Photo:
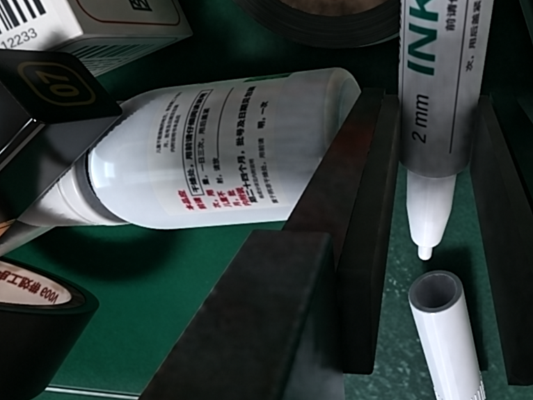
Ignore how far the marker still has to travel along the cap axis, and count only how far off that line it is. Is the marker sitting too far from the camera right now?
No
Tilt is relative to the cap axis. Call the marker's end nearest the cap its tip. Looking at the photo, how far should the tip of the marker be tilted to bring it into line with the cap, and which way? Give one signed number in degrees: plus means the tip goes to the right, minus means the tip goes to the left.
12°
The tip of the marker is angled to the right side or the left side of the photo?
It is angled to the left side.
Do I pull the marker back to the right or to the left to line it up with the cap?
right
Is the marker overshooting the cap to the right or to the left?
left
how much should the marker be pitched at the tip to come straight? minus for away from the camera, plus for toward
+15°
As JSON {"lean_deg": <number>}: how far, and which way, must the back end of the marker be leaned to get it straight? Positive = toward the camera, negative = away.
{"lean_deg": -15}
